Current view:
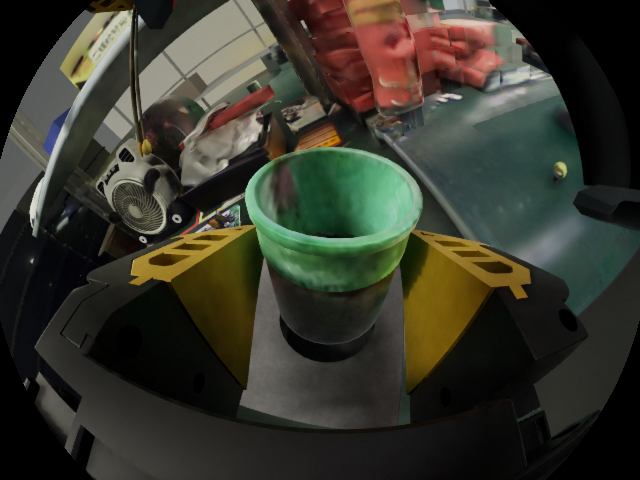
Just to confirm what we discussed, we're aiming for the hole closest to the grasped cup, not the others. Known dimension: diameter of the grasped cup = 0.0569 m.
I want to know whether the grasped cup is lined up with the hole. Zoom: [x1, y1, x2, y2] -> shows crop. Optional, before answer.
[170, 130, 460, 420]
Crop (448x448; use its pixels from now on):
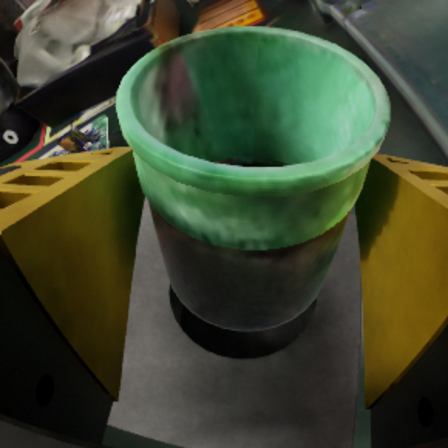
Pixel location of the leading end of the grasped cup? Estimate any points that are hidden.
(246, 255)
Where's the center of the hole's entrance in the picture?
(243, 287)
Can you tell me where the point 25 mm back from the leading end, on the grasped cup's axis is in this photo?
(248, 213)
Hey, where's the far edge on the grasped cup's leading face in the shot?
(250, 194)
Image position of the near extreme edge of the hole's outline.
(238, 359)
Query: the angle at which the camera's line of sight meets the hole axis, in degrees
24.6
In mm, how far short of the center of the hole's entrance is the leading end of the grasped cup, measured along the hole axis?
19.0 mm
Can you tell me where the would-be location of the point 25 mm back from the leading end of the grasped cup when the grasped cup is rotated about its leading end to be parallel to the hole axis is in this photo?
(249, 214)
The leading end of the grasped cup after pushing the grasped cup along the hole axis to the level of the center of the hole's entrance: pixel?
(245, 279)
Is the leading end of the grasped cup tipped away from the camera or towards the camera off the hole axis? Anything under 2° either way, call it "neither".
neither
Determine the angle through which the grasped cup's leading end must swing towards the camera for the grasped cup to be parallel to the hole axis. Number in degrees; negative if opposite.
-0.2
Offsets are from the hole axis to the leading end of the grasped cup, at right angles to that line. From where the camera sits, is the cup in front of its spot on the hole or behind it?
behind
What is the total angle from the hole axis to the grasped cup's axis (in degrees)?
0.5
